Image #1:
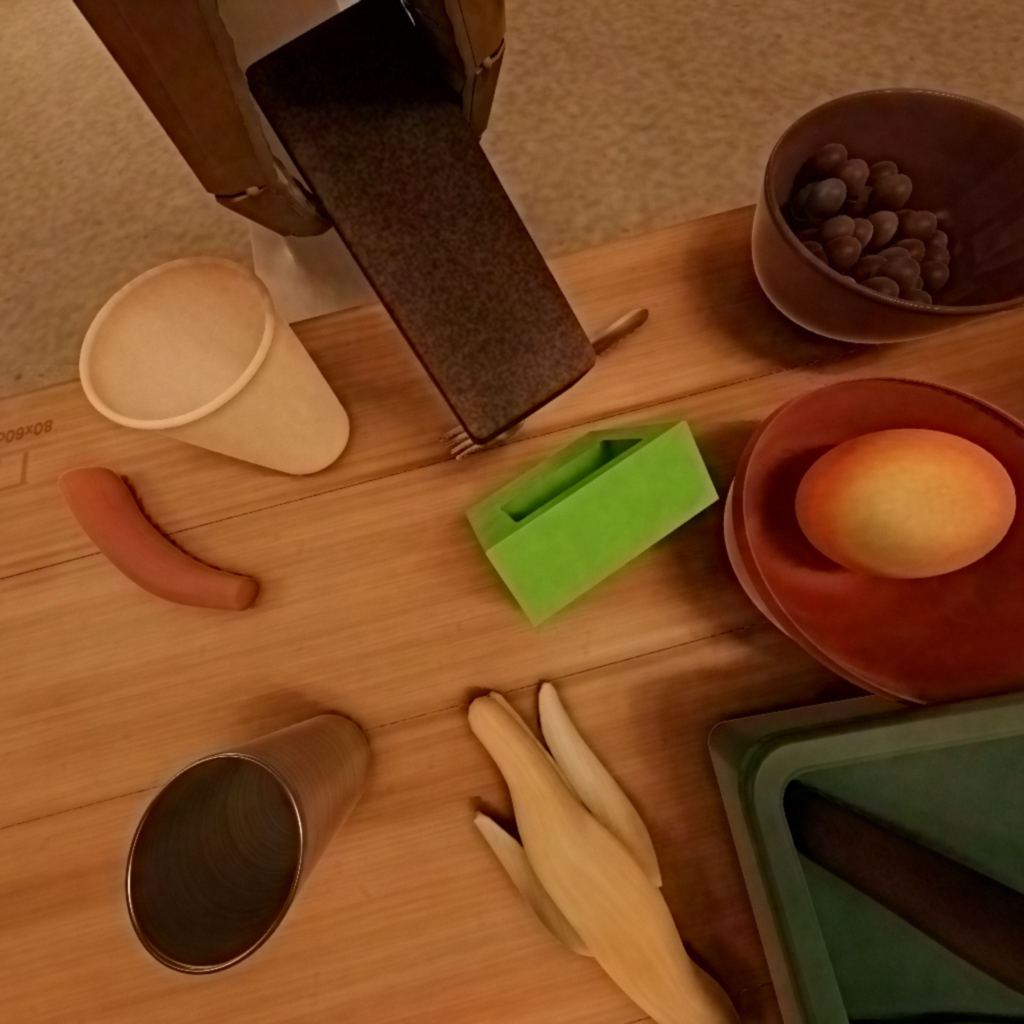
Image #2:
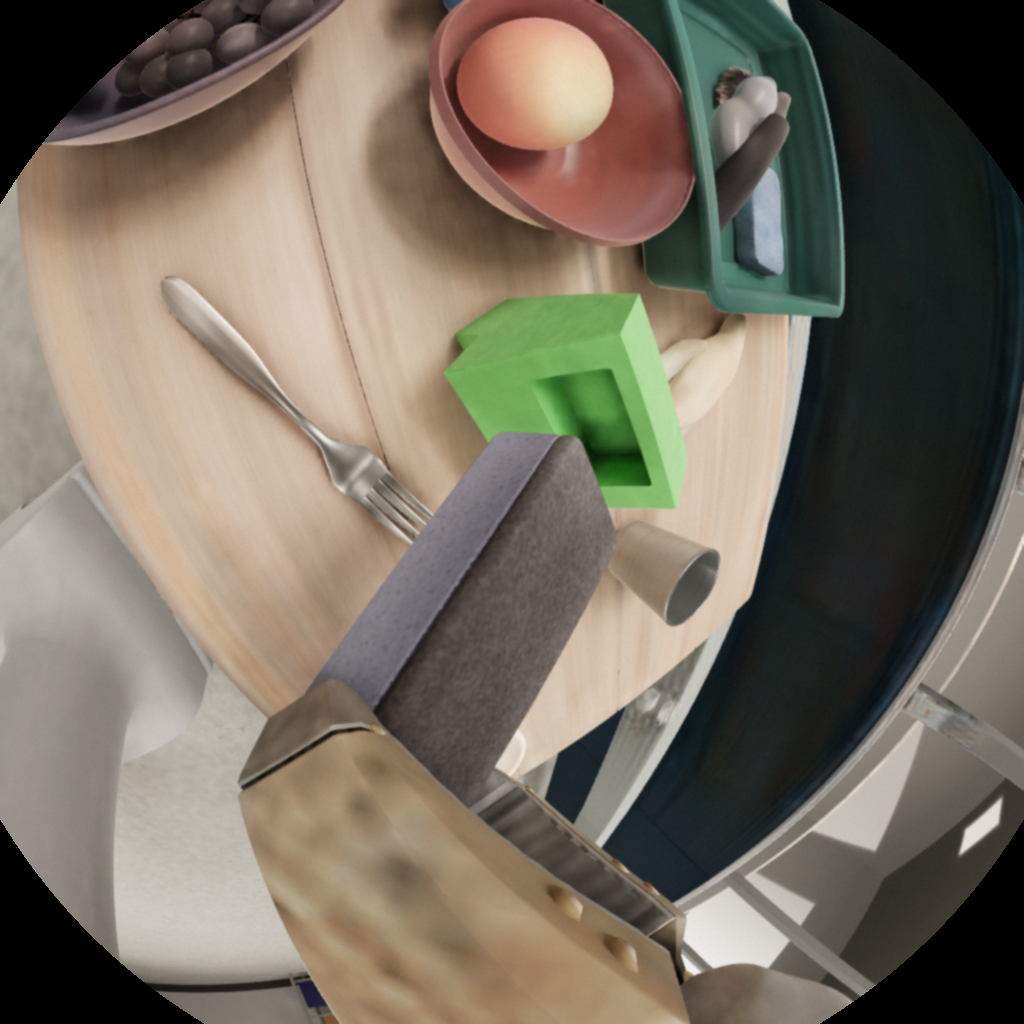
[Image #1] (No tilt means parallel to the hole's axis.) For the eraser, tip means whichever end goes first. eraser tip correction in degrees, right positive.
-2
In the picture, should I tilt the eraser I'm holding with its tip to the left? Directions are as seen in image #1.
Yes
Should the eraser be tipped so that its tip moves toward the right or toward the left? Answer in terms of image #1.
Its tip should move toward the left.
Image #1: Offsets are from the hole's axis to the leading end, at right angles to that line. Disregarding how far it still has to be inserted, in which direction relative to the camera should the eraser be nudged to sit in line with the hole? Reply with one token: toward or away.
toward
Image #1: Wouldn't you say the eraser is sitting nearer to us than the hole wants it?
No
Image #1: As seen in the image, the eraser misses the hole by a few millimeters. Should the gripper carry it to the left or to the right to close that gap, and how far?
To the left, 1 mm
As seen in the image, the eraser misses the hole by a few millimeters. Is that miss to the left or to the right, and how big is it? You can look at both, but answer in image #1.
To the right, 1 mm
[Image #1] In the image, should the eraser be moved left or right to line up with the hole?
Left
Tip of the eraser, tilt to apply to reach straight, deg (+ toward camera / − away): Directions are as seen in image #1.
-7°
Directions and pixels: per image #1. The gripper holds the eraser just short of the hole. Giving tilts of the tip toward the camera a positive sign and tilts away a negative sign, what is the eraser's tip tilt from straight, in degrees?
+7°
